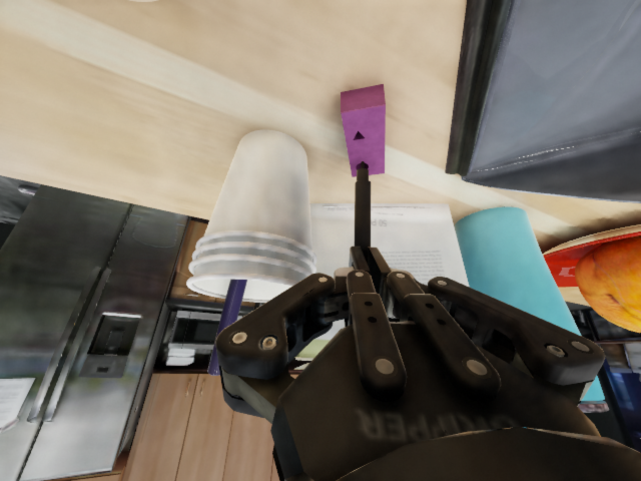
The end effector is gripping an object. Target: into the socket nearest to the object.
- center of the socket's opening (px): [362, 167]
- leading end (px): [362, 161]
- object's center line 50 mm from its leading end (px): [362, 231]
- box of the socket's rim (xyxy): [355, 162, 368, 171]
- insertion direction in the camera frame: [0.03, -0.92, 0.40]
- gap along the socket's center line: 3 mm
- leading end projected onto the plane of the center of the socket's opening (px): [362, 158]
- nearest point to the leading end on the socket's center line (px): [362, 170]
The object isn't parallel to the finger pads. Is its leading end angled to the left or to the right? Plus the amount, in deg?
0 degrees
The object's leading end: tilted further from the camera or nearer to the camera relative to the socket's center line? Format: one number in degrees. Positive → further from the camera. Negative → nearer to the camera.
-17
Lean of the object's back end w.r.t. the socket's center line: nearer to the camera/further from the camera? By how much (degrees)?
further, 17 degrees
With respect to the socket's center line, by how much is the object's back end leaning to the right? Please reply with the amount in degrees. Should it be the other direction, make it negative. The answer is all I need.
-3
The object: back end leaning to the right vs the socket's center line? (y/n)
no
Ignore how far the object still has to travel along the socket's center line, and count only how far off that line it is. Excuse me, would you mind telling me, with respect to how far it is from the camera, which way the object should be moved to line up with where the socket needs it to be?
Farther from the camera
